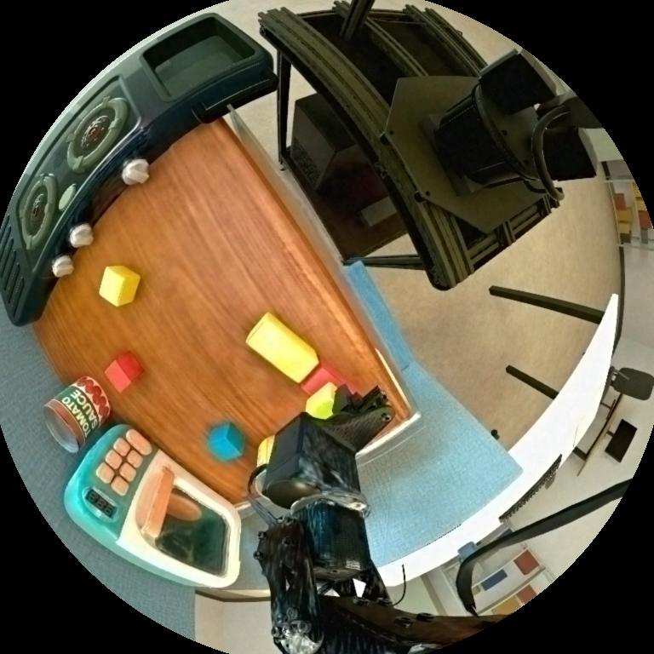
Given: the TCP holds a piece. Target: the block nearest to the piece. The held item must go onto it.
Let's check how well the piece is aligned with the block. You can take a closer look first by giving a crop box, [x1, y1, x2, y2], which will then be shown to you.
[250, 320, 420, 490]
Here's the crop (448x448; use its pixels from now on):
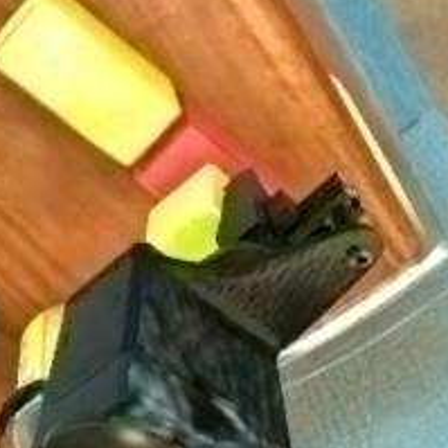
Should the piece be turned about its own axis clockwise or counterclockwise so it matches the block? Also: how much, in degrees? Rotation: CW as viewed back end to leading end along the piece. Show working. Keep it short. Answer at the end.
Across its leading end, its midline runs from [177, 238] to [240, 187]
Matched to the block, that would run from [178, 239] to [239, 185]
So it's rolled about 3° clockwise
Final answer: counterclockwise, 3°
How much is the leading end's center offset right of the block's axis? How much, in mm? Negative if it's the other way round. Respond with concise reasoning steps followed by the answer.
Leading end at [208, 213], block at [224, 198]
Gap along the axis ≈ 8.5 mm
Pushed straight on, it lands at [203, 200]
Its miss has a component of 20.4 px left
Scale that way ≈ 2.82 px/mm
Offset = 20.4 / 2.82 = 7.2 mm
Final answer: -7.2
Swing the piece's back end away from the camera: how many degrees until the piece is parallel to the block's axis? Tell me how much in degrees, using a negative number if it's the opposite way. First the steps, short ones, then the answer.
If it were straight, the piece would be seen about 35° from end-on
It's seen about 31° from end-on
Its back end leans 35 - 31 = 4° towards the camera, so its leading end points away from the camera
Final answer: +4
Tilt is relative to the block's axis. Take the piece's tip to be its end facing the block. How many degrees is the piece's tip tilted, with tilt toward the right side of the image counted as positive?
9°
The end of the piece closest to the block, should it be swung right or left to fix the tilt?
It should be swung left.
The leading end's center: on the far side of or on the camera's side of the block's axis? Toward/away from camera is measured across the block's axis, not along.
camera's side
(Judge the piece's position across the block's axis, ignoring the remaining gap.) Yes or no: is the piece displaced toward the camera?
Yes
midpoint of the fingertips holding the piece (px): [204, 221]
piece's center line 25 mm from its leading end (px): [208, 254]
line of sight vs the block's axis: 34°
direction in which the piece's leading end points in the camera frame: [0.01, -0.22, 0.97]
